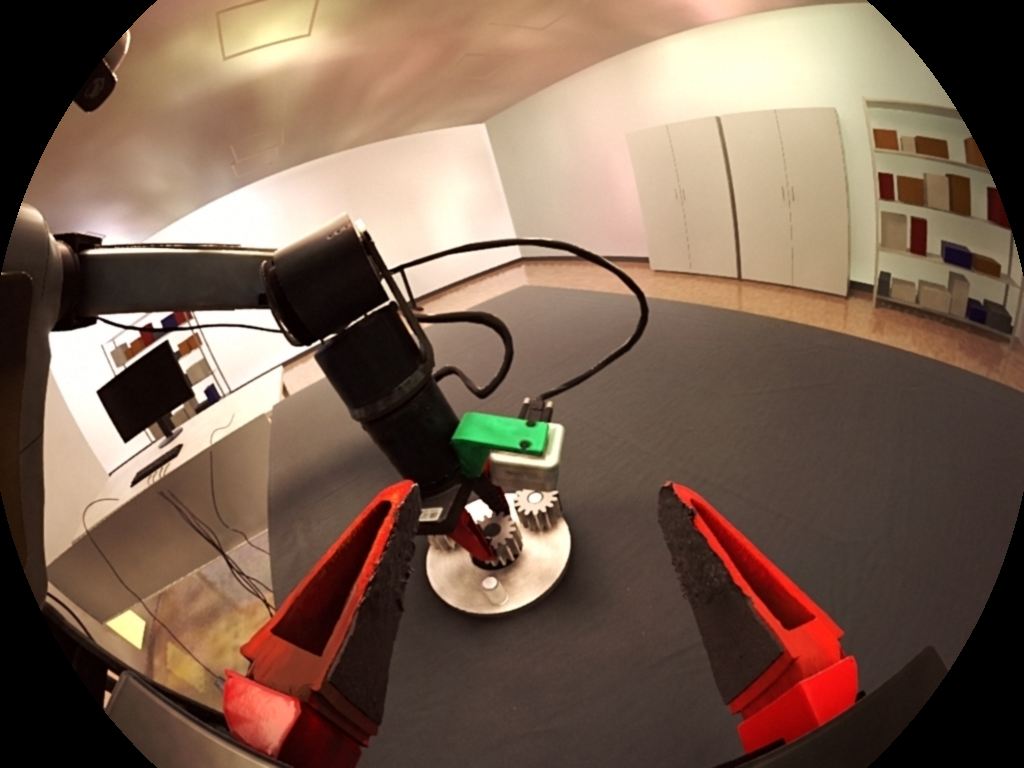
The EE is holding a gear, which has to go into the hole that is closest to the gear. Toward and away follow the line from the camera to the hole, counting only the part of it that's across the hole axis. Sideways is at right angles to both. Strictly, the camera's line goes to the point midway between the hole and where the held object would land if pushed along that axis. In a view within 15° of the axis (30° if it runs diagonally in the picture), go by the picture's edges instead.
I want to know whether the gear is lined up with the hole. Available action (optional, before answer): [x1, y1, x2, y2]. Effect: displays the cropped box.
[440, 500, 550, 610]
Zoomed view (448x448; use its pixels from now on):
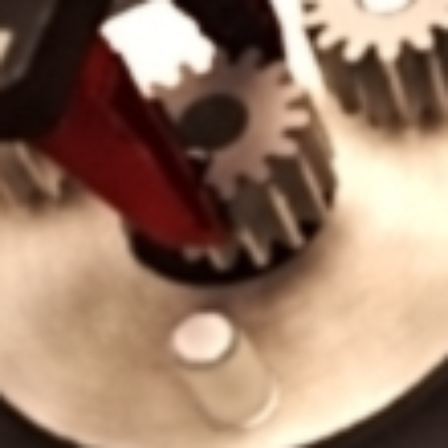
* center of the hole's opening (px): (225, 193)
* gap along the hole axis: 0.008 m
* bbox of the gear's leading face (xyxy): [154, 114, 341, 269]
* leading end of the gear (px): (246, 189)
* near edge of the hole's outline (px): (265, 273)
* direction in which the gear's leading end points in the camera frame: [0.25, 0.84, 0.47]

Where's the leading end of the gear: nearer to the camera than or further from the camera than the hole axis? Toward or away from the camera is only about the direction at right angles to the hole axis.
nearer

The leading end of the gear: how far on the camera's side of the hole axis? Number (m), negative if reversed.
0.008
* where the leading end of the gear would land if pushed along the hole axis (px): (255, 208)
